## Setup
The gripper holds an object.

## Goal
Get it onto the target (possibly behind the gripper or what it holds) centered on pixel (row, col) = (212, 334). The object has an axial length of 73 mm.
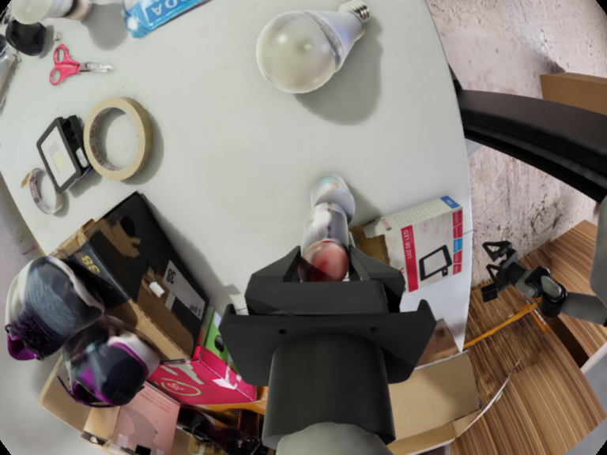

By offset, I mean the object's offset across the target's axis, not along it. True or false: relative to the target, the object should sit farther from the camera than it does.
False
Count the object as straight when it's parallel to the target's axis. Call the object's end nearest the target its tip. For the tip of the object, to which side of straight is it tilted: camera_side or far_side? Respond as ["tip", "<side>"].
["tip", "far_side"]
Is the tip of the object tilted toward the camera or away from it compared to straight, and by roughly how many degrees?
Away from the camera, 3.0°
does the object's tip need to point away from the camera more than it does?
no
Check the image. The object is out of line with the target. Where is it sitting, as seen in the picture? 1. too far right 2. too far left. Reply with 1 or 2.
2
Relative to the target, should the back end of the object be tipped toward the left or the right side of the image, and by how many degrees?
Toward the right side, 5.3 degrees
